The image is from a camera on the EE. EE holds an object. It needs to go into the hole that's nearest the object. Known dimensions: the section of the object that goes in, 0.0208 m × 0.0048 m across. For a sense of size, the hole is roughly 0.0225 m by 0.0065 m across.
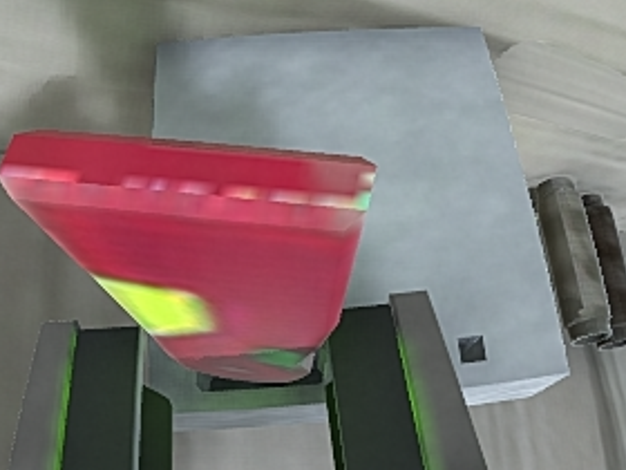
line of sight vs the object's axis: 10°
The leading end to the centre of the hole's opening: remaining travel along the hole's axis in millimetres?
Unclear when looking along the axis: about 0 to 7 mm. A side view would settle it.
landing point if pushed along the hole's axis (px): (249, 372)
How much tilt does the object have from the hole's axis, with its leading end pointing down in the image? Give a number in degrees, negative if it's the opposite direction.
-3
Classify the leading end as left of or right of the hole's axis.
left
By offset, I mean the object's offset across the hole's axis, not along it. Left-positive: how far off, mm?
2.1 mm
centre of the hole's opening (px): (261, 369)
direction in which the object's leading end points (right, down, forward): [-0.02, 0.39, 0.92]
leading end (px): (247, 367)
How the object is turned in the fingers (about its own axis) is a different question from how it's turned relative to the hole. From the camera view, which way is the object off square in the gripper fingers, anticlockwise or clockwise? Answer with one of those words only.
clockwise
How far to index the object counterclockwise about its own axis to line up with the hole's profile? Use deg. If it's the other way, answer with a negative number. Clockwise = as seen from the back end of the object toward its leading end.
10
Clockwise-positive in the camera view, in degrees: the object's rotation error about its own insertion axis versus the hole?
10°
